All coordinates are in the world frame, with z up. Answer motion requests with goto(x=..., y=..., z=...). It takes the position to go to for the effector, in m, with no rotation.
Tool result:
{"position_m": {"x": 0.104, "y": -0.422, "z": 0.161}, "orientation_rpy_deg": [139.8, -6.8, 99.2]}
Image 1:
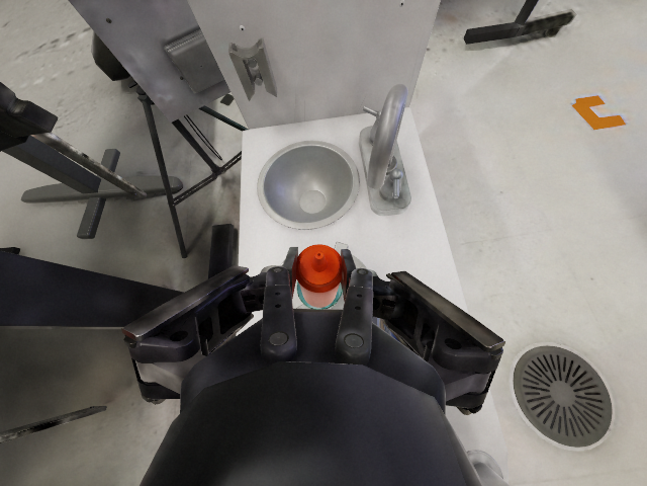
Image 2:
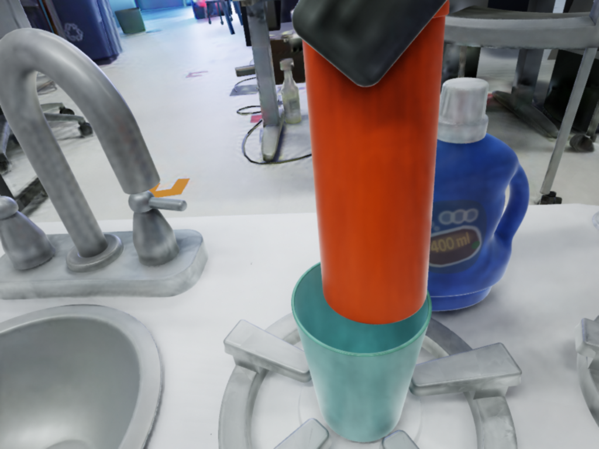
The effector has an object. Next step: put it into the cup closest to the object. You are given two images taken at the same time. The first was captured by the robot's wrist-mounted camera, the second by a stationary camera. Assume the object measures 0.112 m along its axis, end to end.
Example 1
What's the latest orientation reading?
[139.8, -6.8, 99.2]
